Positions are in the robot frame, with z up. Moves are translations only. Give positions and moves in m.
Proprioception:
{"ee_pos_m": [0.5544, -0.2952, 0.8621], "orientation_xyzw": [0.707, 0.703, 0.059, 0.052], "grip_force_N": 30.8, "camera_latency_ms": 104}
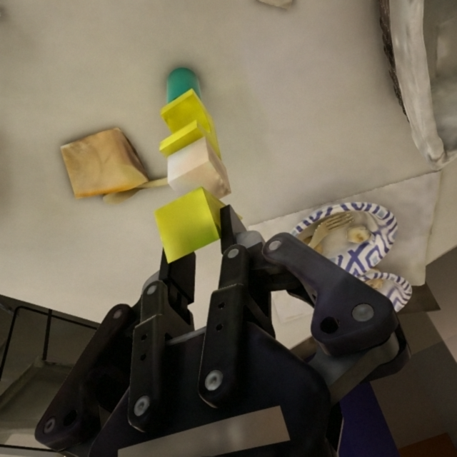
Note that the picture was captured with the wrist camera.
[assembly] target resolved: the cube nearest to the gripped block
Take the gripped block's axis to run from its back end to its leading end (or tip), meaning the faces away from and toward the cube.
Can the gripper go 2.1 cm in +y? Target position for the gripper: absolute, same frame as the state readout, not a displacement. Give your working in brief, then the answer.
Now at [0.5544, -0.2952, 0.8621]
Move by [0.0000, 0.0210, 0.0000]
x: 0.5544 + 0.0000 = 0.5544
y: -0.2952 + 0.0210 = -0.2742
z: 0.8621 + 0.0000 = 0.8621
=> [0.5544, -0.2742, 0.8621]
